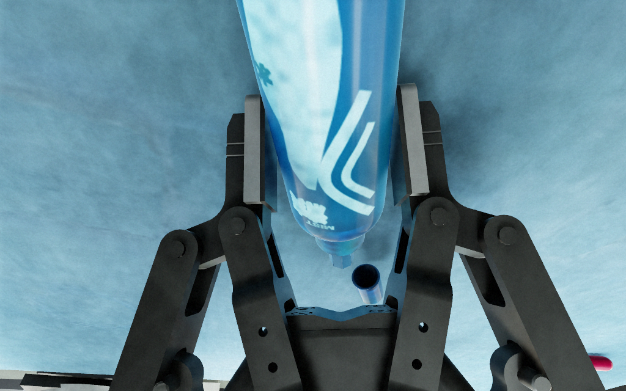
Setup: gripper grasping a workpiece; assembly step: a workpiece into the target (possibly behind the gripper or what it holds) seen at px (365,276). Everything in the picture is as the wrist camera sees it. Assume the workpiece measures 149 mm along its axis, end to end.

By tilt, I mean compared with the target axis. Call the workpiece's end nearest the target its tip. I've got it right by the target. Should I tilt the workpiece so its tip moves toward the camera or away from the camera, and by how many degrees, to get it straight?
Tip toward the camera, 3°

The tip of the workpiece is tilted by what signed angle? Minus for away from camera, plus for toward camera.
-3°

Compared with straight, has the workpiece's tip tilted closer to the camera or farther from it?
Farther from the camera.

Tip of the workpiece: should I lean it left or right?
Right.

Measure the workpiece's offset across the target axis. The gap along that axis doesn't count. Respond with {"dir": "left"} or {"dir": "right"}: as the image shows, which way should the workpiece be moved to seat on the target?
{"dir": "right"}

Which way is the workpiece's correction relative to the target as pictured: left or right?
Right
